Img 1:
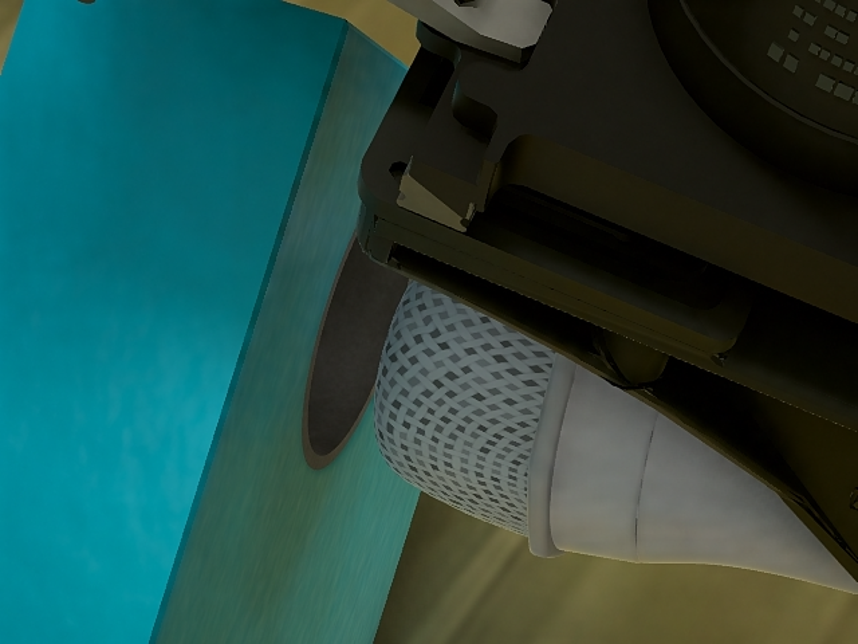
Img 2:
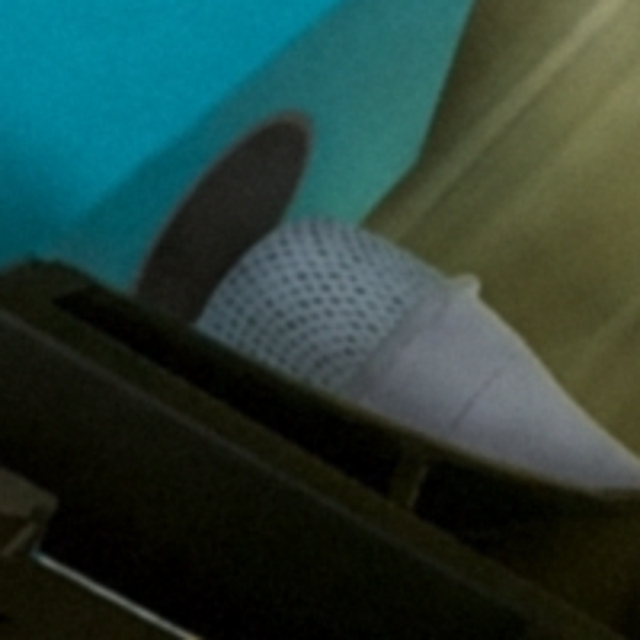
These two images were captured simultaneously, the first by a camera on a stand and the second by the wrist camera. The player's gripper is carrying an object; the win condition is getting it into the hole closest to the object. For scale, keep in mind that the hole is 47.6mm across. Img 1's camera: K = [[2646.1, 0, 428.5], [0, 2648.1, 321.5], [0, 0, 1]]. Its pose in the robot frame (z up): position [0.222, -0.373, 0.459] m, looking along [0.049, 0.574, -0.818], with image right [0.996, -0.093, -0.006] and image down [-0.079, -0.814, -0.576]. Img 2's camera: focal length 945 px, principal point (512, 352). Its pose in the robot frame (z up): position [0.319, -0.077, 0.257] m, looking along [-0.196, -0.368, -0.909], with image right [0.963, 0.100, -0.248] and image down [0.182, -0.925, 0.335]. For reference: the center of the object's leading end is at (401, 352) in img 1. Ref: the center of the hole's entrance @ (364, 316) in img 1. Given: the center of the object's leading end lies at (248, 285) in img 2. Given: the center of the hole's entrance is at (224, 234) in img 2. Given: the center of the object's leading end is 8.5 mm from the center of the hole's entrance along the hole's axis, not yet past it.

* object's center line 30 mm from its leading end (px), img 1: (577, 400)
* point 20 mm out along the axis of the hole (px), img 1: (480, 352)
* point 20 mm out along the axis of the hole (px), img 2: (315, 298)
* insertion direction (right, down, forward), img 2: [-0.82, -0.58, 0.01]
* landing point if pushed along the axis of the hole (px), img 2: (210, 258)
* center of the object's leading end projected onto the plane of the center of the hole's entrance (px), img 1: (352, 337)
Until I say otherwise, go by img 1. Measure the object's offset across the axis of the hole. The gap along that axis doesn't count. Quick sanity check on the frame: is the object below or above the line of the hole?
Below
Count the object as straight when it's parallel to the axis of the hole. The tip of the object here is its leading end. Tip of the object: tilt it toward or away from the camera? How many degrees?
Toward, 4°
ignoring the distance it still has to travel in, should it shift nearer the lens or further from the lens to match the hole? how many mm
further from the lens, 3.6 mm
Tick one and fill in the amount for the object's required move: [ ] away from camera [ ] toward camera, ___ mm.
Away from camera, 3.6 mm
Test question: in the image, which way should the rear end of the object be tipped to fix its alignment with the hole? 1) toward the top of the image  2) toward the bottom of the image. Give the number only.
2
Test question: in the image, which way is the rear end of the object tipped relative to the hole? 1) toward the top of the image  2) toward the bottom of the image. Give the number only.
1
